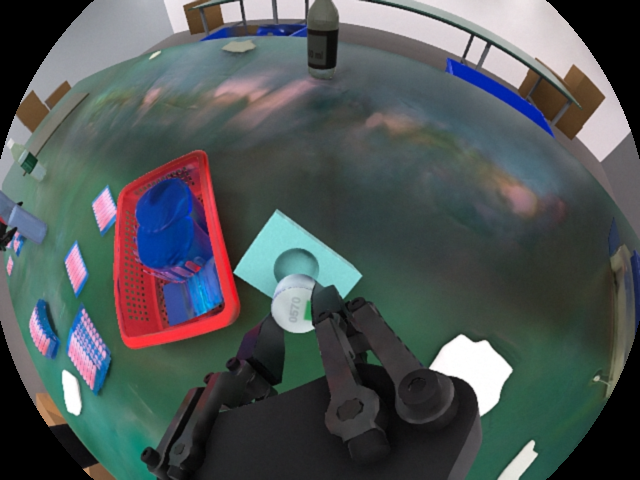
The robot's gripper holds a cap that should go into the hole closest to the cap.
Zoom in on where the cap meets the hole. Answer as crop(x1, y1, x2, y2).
crop(240, 230, 350, 340)
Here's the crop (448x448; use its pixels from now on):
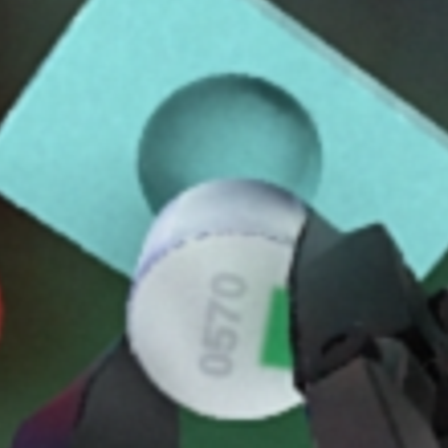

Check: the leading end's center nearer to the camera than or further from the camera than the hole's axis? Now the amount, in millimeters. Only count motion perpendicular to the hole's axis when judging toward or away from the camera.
further, 9.3 mm

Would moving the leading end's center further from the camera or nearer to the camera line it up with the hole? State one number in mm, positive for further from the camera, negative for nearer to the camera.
-9.3

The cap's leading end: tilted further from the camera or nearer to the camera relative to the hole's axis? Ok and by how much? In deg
further, 3°
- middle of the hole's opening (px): (230, 164)
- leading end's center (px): (239, 269)
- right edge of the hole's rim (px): (322, 149)
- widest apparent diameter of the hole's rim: 187 px
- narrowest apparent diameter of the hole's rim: 175 px
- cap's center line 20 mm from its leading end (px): (234, 326)
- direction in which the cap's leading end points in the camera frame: [-0.05, -0.18, 0.98]
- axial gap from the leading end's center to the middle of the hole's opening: 24.3 mm
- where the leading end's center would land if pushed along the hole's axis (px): (230, 211)
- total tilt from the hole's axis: 7°
